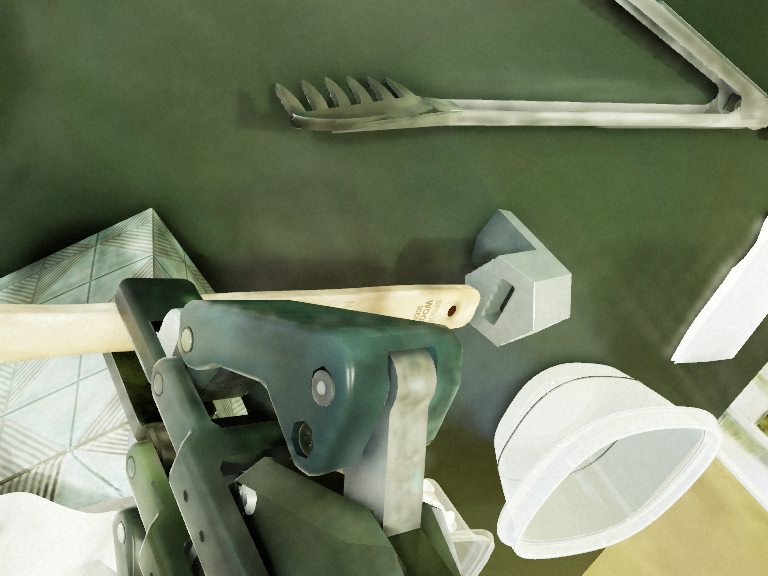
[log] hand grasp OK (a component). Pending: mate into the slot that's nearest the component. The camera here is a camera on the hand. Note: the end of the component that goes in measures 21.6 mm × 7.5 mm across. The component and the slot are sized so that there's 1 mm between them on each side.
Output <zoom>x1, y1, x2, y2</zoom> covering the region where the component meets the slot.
<zoom>390, 200, 570, 380</zoom>
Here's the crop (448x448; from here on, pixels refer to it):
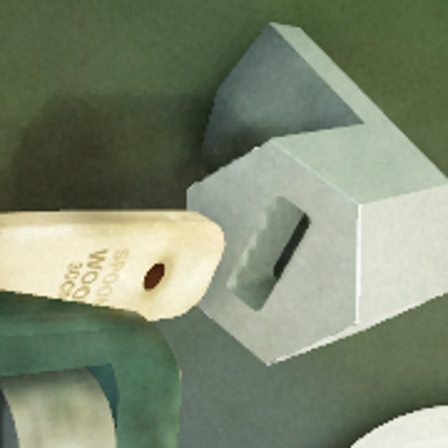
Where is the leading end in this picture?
[204, 262]
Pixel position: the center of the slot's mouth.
[267, 253]
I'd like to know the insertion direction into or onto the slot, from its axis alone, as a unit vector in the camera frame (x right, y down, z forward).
[0.68, -0.12, 0.72]
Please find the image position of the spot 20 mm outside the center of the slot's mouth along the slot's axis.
[210, 268]
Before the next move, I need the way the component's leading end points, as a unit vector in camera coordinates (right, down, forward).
[0.69, -0.02, 0.72]
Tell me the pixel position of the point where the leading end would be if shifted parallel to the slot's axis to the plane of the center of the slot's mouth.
[211, 260]
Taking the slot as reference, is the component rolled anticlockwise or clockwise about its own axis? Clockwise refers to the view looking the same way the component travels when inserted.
anticlockwise
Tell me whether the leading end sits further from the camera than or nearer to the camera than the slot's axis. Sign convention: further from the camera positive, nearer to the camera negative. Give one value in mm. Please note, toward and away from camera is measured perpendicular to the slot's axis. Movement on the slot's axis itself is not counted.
13.4
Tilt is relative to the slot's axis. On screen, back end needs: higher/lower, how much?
Lower, 6°
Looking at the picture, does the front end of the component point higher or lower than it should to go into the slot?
lower
